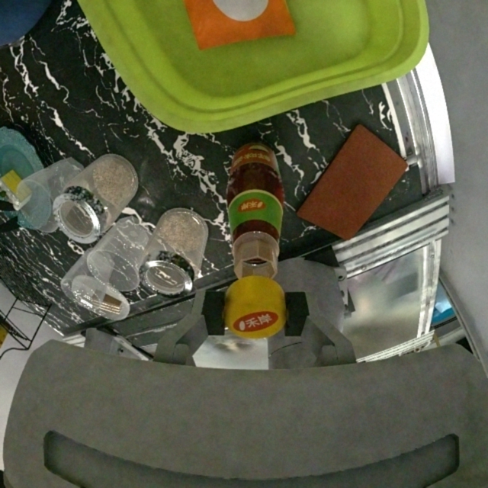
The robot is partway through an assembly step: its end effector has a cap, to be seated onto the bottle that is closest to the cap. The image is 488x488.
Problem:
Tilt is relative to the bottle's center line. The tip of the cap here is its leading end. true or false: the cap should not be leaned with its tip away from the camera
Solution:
true
